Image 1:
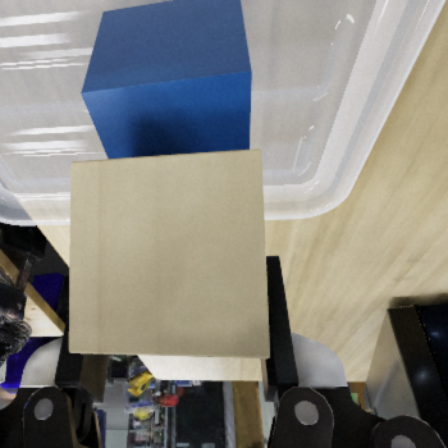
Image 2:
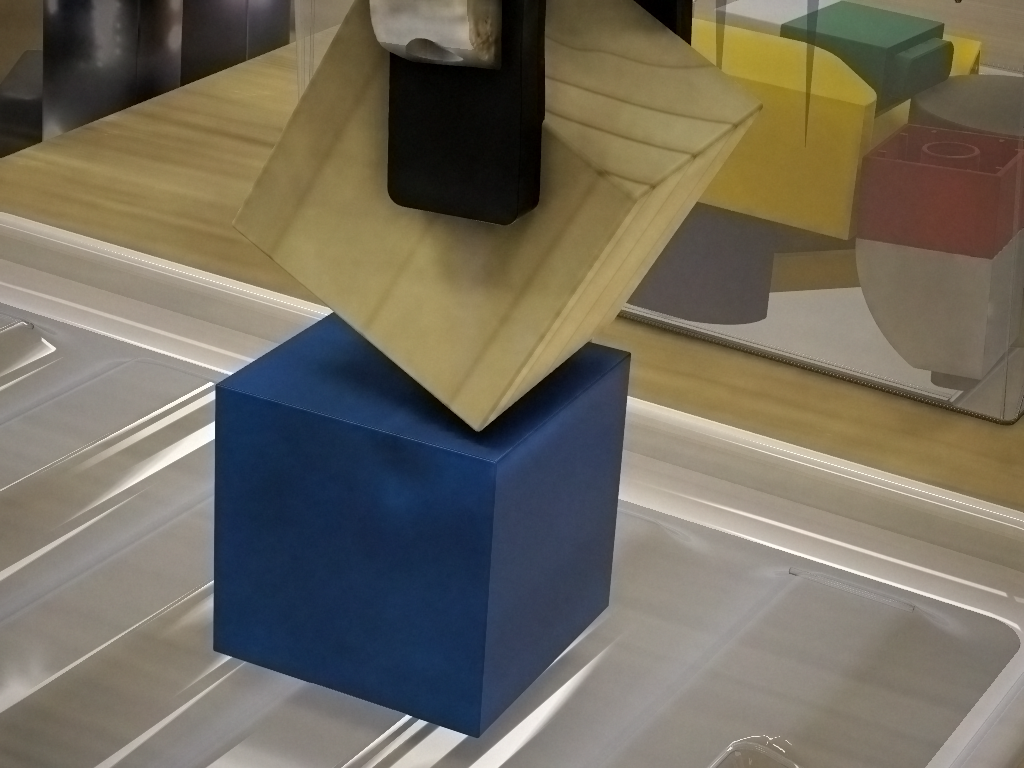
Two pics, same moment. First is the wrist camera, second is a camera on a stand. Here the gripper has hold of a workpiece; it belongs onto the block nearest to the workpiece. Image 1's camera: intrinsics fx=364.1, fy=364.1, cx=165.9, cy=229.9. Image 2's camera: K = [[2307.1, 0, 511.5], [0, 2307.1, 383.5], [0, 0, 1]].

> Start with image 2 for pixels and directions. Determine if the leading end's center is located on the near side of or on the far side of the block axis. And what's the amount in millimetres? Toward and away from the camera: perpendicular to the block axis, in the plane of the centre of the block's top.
1.4 mm to the far side
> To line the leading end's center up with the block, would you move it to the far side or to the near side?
Near side
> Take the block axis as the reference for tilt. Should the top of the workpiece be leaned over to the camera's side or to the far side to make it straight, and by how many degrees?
To the far side, 15.5 degrees.
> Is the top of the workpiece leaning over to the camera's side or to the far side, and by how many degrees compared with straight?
To the camera's side, 15.5 degrees.
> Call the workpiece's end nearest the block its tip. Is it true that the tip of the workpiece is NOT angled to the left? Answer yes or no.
no
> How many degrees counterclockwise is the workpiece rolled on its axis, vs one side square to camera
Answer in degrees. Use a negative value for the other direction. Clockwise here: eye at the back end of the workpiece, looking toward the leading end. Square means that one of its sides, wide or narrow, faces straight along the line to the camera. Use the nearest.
-13.5
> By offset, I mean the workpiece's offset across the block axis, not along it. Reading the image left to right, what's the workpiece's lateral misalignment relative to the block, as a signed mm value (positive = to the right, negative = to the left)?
-0.8 mm
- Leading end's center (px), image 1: (176, 178)
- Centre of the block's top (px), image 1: (175, 147)
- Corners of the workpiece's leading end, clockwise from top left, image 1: (69, 161), (261, 147), (250, 189), (124, 196)
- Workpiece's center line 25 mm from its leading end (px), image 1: (177, 254)
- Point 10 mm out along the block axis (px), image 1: (174, 167)
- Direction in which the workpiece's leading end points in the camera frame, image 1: [-0.02, -1.00, 0.10]
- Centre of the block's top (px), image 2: (429, 367)
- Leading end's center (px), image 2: (429, 276)
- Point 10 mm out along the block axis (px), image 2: (432, 312)
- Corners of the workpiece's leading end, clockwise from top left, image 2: (228, 226), (386, 136), (612, 322), (477, 434)
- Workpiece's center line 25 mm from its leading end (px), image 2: (498, 166)
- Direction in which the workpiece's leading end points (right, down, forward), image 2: [-0.46, 0.68, 0.57]
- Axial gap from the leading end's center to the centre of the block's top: 15.9 mm
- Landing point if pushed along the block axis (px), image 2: (424, 363)
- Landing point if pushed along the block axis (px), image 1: (177, 144)
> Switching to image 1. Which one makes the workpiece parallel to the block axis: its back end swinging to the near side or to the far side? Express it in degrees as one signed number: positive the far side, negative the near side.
-28.2
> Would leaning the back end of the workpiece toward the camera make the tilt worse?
No
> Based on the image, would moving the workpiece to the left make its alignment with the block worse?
No
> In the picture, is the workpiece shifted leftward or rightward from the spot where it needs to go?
It's shifted rightward.
